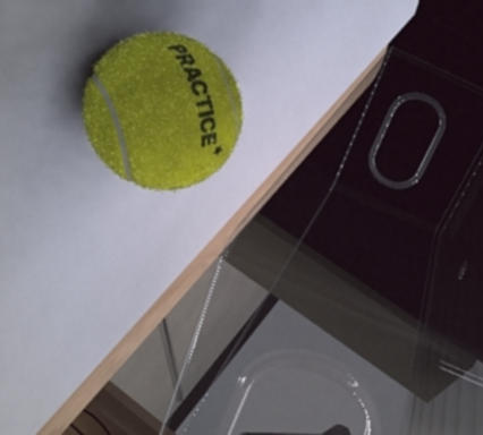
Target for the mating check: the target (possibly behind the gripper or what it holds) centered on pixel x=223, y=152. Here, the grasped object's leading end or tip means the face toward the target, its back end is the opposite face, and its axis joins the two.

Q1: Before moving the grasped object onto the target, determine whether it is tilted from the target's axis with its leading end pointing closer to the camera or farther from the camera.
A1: Closer

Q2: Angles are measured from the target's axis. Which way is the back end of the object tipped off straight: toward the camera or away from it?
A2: The back end is tipped away from the camera.

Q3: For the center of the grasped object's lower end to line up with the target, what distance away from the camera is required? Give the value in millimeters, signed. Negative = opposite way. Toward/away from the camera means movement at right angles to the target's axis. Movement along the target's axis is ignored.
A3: -11
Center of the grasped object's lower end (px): [306, 200]
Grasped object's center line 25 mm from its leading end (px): [360, 225]
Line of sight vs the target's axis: 68 deg
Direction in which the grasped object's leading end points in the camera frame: [-0.90, -0.42, 0.10]
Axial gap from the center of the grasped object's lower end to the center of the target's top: 38 mm
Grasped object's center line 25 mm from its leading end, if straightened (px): [356, 233]
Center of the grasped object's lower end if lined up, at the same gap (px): [298, 201]
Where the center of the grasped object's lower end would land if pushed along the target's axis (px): [234, 153]
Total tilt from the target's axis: 12 deg
